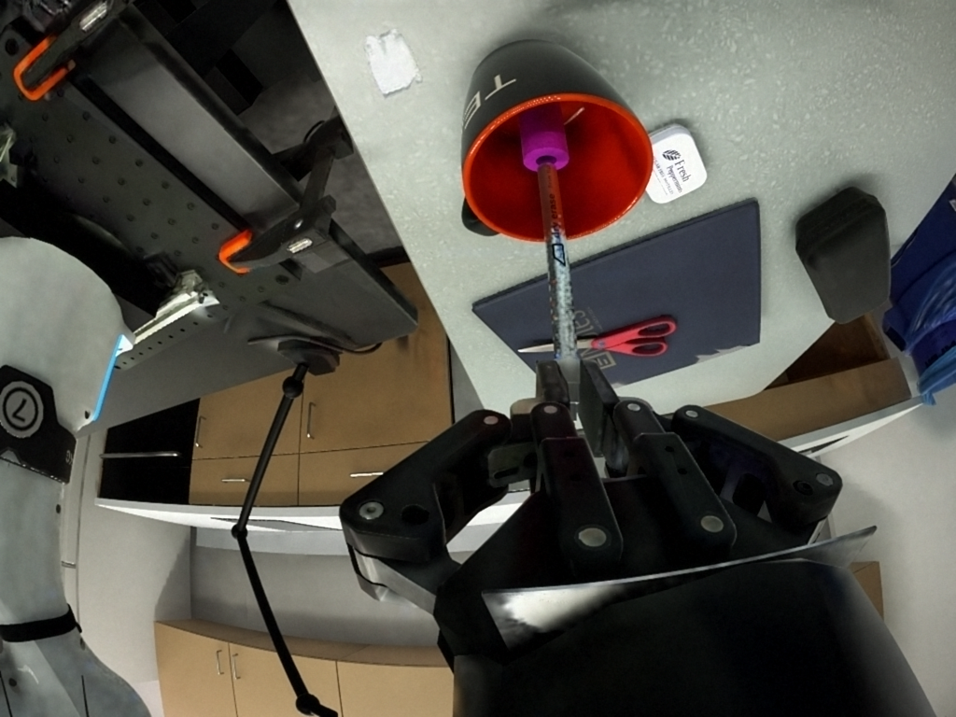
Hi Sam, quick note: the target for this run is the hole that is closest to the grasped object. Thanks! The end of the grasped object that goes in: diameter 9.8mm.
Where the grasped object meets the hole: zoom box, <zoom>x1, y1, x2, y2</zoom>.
<zoom>470, 120, 590, 240</zoom>
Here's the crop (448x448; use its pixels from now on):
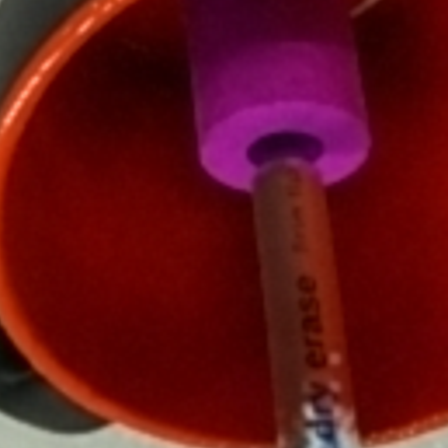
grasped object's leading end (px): (286, 177)
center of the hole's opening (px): (285, 151)
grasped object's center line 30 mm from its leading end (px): (309, 362)
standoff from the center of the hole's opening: 5.6 mm
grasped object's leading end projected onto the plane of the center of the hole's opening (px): (281, 142)
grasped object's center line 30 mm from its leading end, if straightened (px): (309, 378)

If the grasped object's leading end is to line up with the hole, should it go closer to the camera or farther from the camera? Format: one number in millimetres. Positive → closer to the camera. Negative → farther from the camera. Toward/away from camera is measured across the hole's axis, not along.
-2.5

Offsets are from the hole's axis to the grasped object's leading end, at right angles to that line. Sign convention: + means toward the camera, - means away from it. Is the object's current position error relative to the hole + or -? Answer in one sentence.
The error is +.

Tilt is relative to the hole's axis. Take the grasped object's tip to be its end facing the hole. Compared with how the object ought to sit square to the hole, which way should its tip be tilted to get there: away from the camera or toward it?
Toward it
